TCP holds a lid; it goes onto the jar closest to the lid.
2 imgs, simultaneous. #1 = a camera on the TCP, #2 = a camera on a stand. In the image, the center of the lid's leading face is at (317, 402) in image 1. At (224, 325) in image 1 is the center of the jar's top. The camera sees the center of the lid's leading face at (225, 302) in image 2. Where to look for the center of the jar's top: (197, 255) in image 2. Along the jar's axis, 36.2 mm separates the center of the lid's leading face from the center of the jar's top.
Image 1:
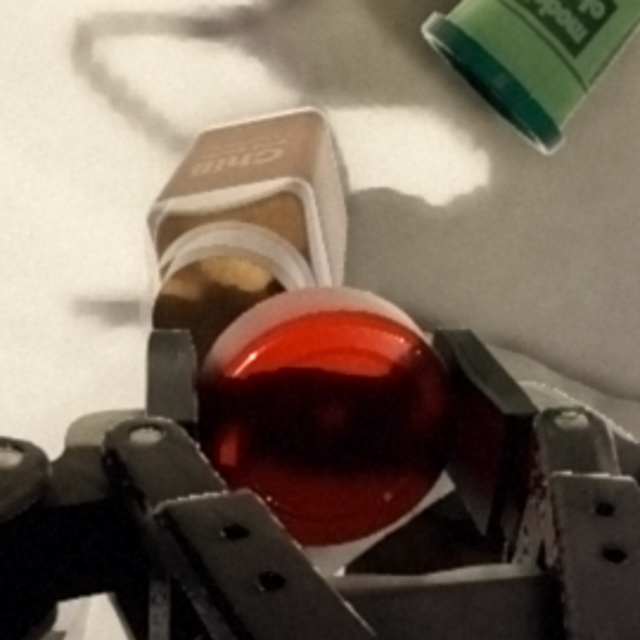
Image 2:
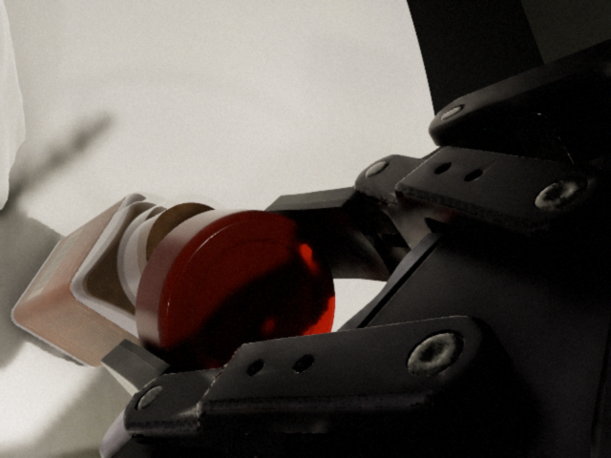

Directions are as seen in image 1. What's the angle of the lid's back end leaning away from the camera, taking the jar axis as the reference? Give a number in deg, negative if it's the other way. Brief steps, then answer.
Leading end at (317, 402)
10 mm back along its center line: (327, 426)
If it were straight, that would be at (313, 433)
The difference has a component of 9.0 px closer to the camera
At about 4.97 px/mm, that's 9.0 / 4.97 = 1.8 mm
Its back end leans asin(1.8 / 10) = 10° that way, so its leading end points farther from the camera
=> -10
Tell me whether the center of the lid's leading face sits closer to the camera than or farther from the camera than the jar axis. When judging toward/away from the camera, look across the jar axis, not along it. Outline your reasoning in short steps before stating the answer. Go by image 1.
Image 1: leading end at (317, 402), jar at (224, 325)
Image 2: leading end at (225, 302), jar at (197, 255)
Let g be the gap along the axis, d the offset away from image 1's camera, and s the offset to the right in image 1
s ≈ 21.3 mm
In image 1 it looks 7.7 mm out along the axis: 0.47 g + 0.88 d - 0.1 s = 7.7
In image 2 it looks 2.0 mm out along the axis: 0.51 g - 0.19 d - 0.84 s = 2.0
Solving: g = 36.0 mm, d = -8.1 mm
=> closer
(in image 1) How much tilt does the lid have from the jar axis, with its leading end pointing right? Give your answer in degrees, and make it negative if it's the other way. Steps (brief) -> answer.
Leading end at (317, 402)
10 mm back along its center line: (327, 426)
If it were straight, that would be at (313, 433)
The difference has a component of 11.9 px right
At about 5.87 px/mm, that's 11.9 / 5.87 = 2.0 mm
Its back end leans asin(2.0 / 10) = 12° that way, so its leading end points left
=> -12
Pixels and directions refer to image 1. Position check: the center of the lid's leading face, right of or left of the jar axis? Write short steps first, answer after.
Leading end at (317, 402), jar at (224, 325)
Gap along the axis ≈ 36.2 mm
Pushed straight on, it lands at (328, 314)
Its miss has a component of 98.7 px right
Scale that way ≈ 4.63 px/mm
Offset = 98.7 / 4.63 = 21.3 mm
=> right
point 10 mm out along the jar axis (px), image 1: (217, 347)
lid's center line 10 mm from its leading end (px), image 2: (246, 308)
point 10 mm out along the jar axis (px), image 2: (214, 248)
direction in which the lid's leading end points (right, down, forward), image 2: [-0.55, -0.04, 0.83]
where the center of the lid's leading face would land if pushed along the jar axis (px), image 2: (159, 319)
